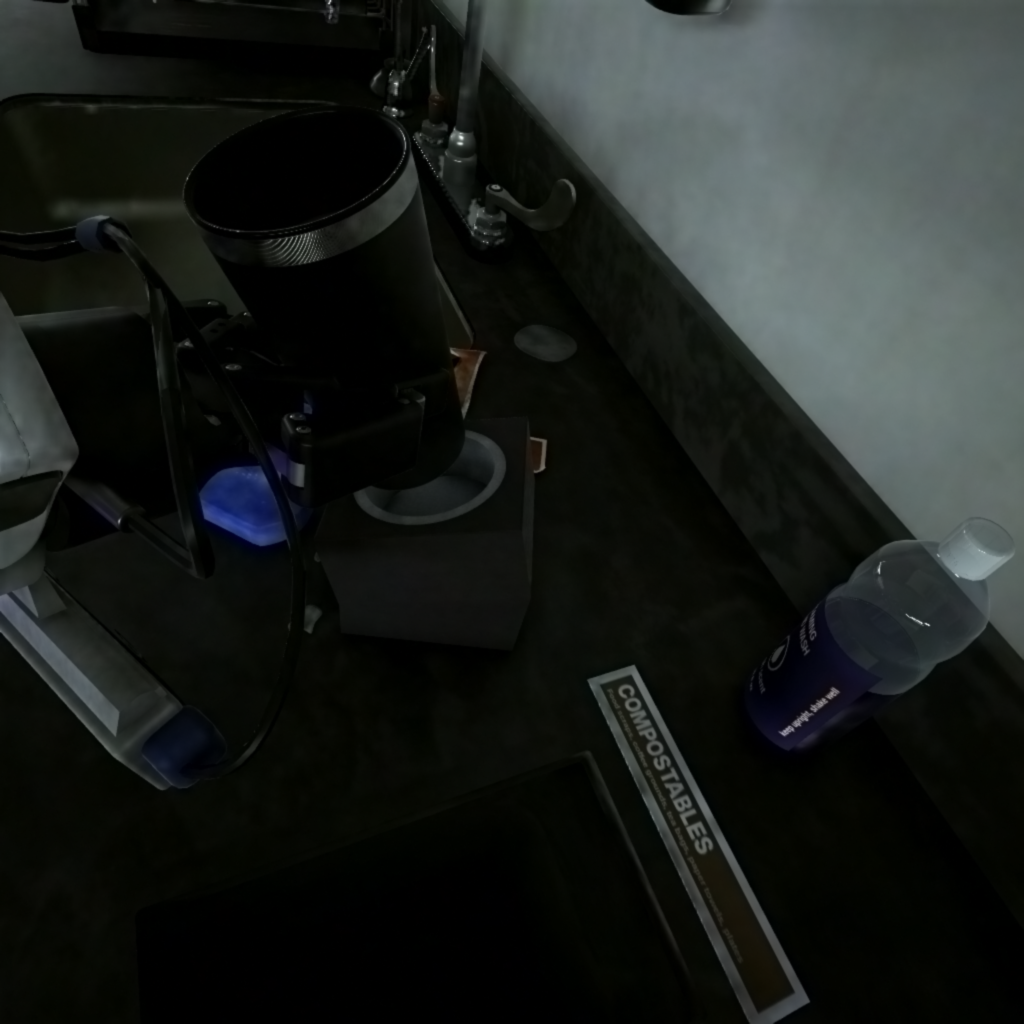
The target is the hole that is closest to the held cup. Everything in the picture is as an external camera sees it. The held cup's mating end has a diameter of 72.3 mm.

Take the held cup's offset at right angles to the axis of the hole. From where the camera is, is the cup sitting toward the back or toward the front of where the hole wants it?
back

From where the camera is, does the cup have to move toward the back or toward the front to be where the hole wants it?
front

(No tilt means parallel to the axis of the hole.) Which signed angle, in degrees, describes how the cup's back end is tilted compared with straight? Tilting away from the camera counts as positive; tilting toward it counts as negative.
-14°

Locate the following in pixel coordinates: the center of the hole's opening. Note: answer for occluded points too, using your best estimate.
(429, 472)

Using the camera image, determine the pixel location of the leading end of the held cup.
(406, 443)

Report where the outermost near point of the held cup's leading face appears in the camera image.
(418, 488)

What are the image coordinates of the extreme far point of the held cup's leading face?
(395, 403)

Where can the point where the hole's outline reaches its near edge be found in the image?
(440, 513)

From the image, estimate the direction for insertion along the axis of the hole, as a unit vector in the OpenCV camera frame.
[0.11, 0.75, 0.66]

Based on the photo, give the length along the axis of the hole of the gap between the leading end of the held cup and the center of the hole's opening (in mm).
11.8 mm

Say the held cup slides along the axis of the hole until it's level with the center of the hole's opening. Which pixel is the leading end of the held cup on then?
(411, 460)

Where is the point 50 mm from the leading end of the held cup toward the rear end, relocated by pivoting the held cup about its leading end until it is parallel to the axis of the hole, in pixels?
(386, 365)
